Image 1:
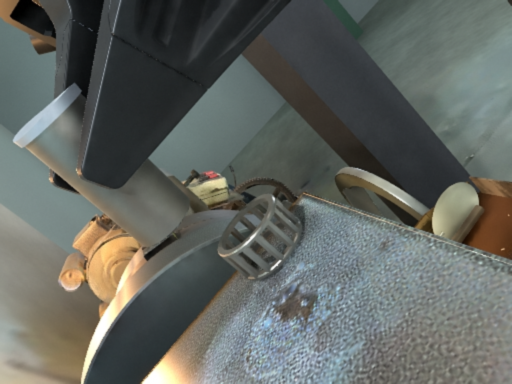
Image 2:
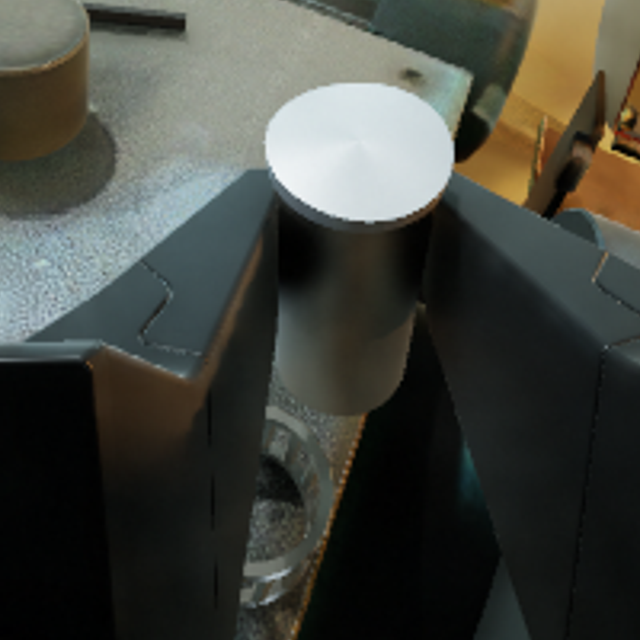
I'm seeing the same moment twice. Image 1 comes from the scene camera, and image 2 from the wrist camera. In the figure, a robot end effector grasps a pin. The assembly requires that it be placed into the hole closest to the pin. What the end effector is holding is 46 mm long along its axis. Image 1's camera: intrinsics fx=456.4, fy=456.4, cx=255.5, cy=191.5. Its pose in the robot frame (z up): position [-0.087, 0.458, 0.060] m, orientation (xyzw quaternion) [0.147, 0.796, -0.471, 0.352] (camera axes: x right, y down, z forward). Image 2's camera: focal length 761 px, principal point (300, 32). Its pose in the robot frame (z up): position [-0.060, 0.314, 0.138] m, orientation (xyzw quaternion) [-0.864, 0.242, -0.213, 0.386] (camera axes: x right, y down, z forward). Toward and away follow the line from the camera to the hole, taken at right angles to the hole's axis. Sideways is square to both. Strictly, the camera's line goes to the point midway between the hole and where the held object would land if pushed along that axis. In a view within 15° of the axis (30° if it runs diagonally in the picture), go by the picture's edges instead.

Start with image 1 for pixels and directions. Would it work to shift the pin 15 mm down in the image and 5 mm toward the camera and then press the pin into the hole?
No. That move goes the wrong way. Swing the pin's back end 3° down in the image and 9° away from the camera, pivoting on its leading end. Move the pin 15 mm up in the image and 5 mm toward the camera. Then push it straight in.
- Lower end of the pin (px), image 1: (166, 221)
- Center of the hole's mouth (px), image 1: (244, 223)
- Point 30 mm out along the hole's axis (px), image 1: (171, 158)
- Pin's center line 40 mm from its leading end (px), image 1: (61, 126)
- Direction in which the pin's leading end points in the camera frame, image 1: [0.61, 0.66, 0.45]
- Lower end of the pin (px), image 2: (340, 352)
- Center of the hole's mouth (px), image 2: (255, 483)
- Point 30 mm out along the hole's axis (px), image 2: (289, 388)
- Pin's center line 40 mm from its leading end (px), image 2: (355, 175)
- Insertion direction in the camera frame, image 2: [-0.18, 0.77, 0.61]
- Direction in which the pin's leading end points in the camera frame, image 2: [-0.02, 0.79, 0.61]
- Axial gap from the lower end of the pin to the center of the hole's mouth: 18 mm
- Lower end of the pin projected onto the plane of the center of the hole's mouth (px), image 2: (317, 407)
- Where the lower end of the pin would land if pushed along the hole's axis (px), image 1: (209, 257)
